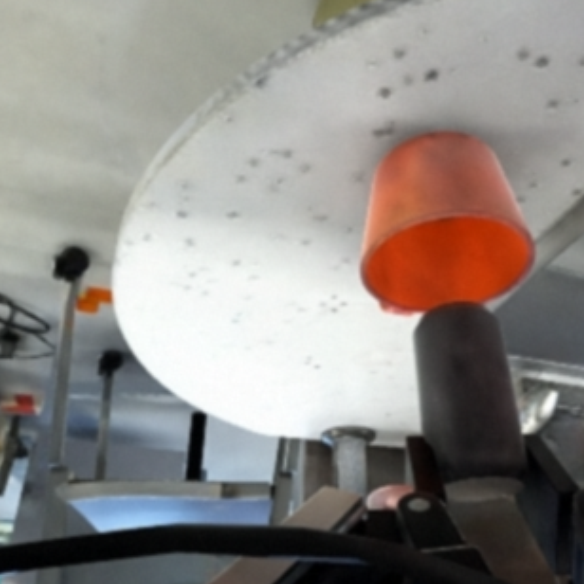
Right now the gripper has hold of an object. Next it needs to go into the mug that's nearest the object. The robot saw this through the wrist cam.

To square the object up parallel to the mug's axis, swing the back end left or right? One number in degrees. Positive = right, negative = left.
-1.0
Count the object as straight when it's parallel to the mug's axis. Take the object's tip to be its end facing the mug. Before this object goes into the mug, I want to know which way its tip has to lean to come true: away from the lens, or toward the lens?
Toward the lens
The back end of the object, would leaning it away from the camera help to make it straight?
Yes
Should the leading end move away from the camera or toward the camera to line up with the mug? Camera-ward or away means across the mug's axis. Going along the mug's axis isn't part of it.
toward
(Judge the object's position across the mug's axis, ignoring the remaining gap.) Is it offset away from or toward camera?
Away
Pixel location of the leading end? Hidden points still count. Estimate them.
[454, 322]
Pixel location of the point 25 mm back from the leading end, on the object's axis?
[465, 392]
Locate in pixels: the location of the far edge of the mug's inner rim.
[451, 310]
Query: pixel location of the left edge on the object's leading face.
[416, 328]
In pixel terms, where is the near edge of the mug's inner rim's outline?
[439, 218]
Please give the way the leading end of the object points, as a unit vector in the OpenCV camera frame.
[-0.03, -0.87, 0.50]
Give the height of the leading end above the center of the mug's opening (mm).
18.1
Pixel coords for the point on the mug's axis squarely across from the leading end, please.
[452, 317]
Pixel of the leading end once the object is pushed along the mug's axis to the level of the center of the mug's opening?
[449, 275]
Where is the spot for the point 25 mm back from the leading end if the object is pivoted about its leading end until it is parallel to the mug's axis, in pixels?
[463, 394]
